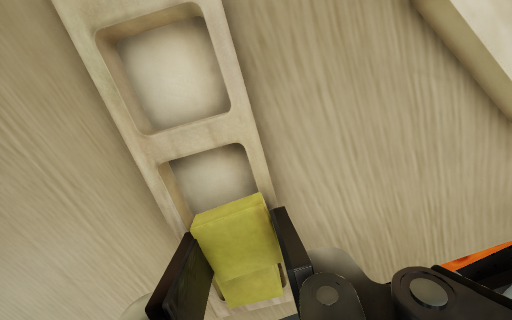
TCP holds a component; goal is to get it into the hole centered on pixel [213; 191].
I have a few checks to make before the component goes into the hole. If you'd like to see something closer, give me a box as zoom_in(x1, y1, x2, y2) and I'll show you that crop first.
zoom_in(60, 30, 350, 320)
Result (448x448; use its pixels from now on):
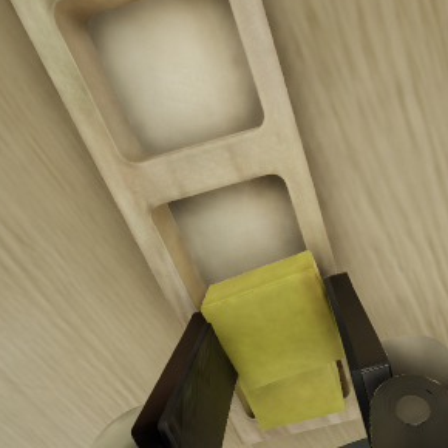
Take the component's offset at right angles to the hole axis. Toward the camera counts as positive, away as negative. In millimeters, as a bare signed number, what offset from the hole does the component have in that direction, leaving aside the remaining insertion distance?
-15.5
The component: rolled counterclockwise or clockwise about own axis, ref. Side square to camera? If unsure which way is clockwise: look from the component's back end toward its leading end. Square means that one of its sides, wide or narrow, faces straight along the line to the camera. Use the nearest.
counterclockwise
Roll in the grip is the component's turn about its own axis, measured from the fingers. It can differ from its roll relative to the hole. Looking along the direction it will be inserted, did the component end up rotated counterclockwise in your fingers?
Yes
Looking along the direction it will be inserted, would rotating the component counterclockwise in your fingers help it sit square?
No
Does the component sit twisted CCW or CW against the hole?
It sits twisted 5° CCW.
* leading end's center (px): [278, 308]
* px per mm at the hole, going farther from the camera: 3.0
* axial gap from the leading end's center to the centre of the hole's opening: 4.2 mm
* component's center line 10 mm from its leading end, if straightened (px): [277, 333]
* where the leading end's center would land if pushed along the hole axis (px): [279, 299]
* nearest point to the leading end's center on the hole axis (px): [234, 256]
